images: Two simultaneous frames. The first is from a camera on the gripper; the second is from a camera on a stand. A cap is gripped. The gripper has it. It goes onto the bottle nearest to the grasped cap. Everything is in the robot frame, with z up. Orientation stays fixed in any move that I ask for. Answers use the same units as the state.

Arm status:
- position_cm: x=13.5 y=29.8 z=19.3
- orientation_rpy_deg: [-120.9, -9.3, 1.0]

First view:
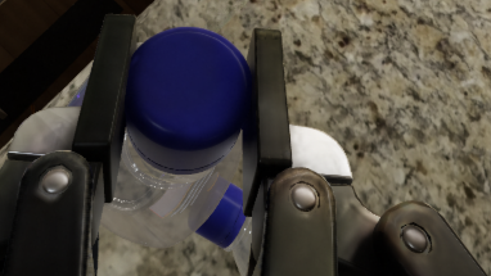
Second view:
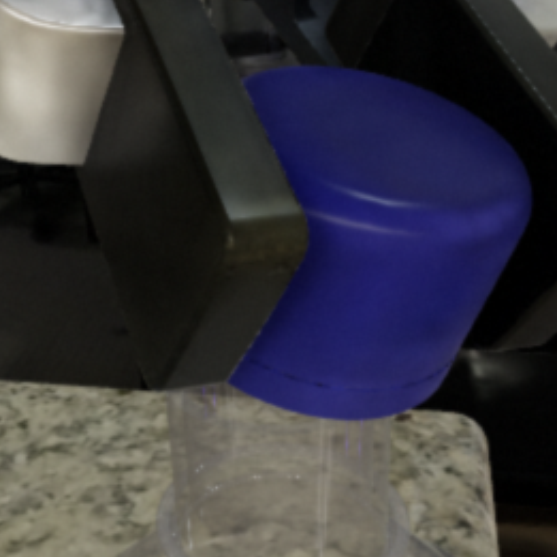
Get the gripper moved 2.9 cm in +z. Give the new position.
x=13.5 y=29.8 z=22.2
